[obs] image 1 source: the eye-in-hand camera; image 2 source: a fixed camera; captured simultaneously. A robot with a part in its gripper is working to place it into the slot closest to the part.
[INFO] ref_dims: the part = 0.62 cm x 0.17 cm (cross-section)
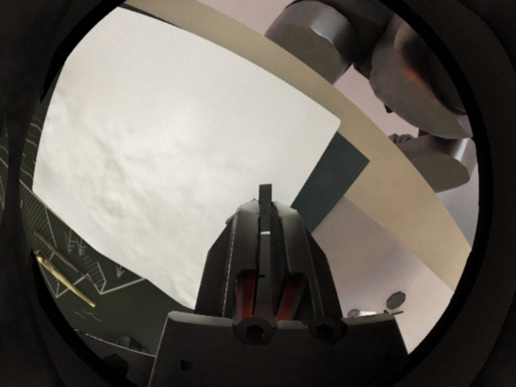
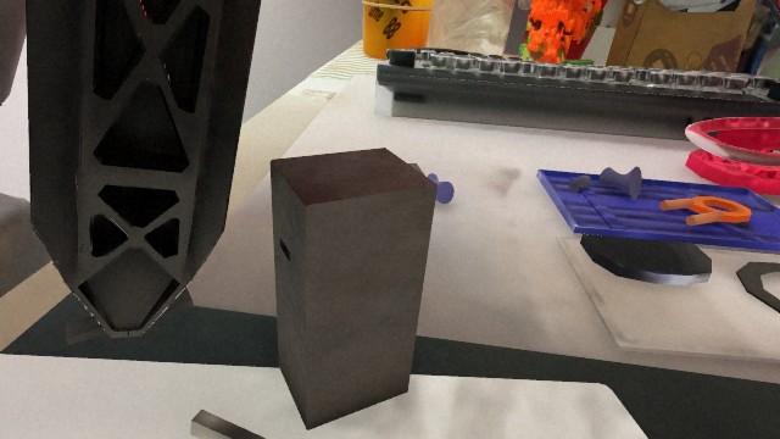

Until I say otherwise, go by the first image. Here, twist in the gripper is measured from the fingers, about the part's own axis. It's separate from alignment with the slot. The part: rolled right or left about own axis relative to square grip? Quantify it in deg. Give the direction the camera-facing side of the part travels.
right, 6 degrees

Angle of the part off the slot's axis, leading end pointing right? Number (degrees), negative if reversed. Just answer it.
1

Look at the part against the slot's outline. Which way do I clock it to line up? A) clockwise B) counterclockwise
A

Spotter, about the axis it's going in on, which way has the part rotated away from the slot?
Counterclockwise

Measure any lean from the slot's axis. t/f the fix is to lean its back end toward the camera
true

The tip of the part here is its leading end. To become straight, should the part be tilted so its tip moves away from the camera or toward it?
It should be tilted so its tip moves away from the camera.

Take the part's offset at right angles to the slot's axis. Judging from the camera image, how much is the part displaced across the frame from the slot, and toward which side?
2.8 mm toward the right

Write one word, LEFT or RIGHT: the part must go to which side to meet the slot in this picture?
LEFT

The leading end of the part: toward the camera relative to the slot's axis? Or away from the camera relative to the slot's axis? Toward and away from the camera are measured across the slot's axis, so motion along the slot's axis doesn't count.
away

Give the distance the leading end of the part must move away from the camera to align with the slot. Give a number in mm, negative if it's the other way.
-9.4
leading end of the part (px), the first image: (264, 231)
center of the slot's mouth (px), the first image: (257, 276)
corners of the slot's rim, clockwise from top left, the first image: (250, 274), (264, 274), (264, 277), (250, 277)
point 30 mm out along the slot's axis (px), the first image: (258, 221)
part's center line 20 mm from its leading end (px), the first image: (264, 191)
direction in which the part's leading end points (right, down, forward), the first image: [0.01, 0.98, 0.21]
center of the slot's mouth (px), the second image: (284, 249)
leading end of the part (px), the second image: (191, 296)
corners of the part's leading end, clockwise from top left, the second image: (188, 287), (192, 299), (194, 306), (189, 293)
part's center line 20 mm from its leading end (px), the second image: (86, 329)
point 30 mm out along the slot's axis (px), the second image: (135, 278)
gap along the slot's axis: 20.5 mm
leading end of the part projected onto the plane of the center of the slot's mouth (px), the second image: (282, 276)
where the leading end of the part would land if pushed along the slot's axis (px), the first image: (263, 265)

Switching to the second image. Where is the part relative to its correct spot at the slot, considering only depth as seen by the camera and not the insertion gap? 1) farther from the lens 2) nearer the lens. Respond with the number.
1

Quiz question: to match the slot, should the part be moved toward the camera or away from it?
Toward it
